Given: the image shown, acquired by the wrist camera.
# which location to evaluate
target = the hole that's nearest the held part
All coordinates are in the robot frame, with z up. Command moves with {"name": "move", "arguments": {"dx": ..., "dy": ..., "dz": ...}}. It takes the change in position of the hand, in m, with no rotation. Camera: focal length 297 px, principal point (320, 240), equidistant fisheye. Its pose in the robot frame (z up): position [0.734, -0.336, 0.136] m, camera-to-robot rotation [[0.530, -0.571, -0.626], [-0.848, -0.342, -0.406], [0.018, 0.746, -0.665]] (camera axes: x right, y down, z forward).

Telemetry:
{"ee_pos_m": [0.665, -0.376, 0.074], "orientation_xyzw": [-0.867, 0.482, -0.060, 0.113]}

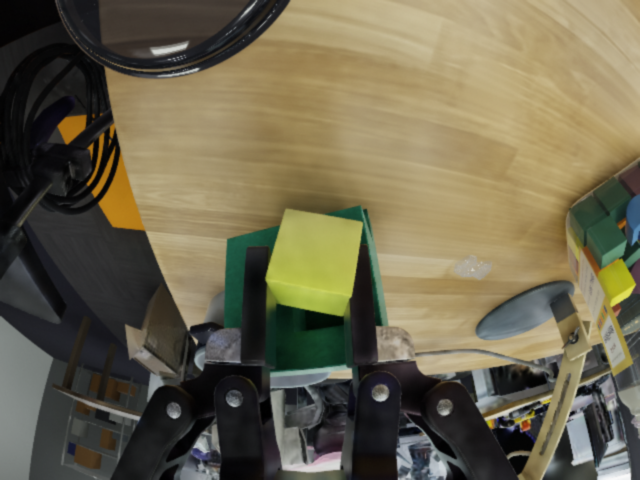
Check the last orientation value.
[-0.867, 0.482, -0.060, 0.113]
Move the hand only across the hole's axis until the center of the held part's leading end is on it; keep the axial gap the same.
{"name": "move", "arguments": {"dx": -0.001, "dy": -0.001, "dz": 0.005}}
